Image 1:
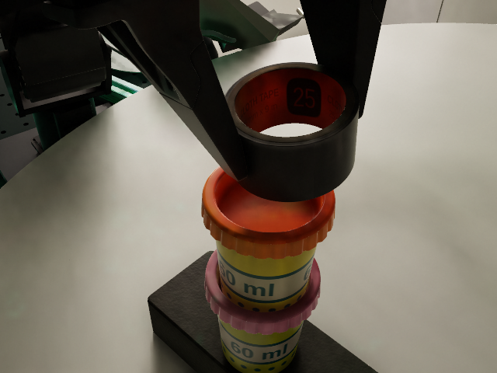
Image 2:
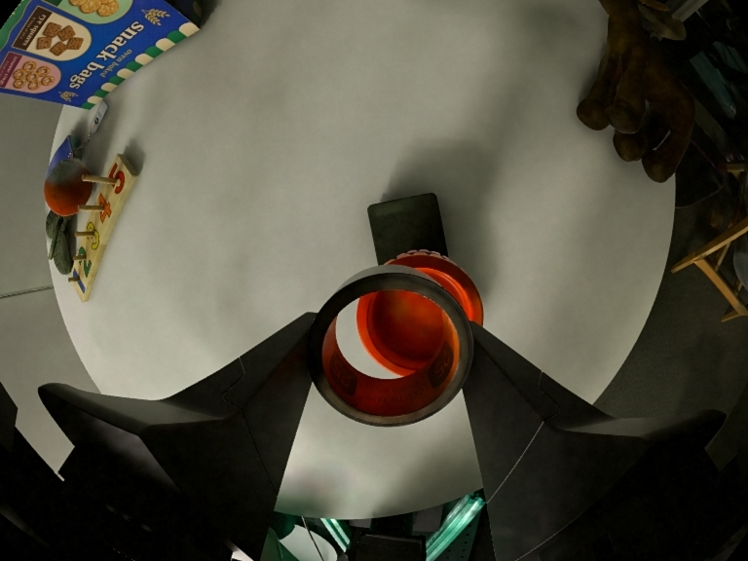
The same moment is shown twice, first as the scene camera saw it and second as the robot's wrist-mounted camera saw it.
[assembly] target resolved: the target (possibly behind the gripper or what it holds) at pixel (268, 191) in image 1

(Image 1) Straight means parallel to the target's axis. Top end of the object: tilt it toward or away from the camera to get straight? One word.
away
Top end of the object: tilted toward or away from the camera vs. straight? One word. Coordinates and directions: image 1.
toward
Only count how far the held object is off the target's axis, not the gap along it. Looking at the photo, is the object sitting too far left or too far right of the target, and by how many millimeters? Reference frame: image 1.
Too far right, 7.4 mm
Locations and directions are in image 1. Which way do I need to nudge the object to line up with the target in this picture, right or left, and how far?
Left, 7.4 mm
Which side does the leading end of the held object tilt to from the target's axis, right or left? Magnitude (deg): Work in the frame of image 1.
5.8° right
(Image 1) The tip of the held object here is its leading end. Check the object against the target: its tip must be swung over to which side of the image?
Left
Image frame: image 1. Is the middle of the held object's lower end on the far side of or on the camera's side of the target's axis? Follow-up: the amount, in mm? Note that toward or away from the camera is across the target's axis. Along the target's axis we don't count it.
7.3 mm to the far side
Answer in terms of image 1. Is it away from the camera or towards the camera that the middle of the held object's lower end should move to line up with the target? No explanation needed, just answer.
Towards
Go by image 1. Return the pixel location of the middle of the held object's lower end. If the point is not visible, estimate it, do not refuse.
[291, 156]
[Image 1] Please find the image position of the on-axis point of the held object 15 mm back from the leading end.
[289, 124]
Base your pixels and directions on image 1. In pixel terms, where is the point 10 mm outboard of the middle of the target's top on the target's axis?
[270, 171]
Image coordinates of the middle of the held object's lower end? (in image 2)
[389, 330]
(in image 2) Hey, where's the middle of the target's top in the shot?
[419, 320]
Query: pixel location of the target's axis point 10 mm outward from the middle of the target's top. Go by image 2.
[419, 328]
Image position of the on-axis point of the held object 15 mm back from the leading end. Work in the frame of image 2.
[391, 345]
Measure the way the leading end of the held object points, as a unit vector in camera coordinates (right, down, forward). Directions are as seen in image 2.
[0.02, -0.14, 0.99]
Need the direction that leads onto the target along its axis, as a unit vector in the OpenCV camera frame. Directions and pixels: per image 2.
[0.15, -0.13, 0.98]
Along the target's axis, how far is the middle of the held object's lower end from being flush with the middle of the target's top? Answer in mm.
11.7 mm
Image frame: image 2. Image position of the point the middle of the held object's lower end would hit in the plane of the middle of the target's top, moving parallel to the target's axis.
[392, 321]
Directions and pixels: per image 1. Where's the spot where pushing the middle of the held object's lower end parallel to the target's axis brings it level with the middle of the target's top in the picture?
[289, 180]
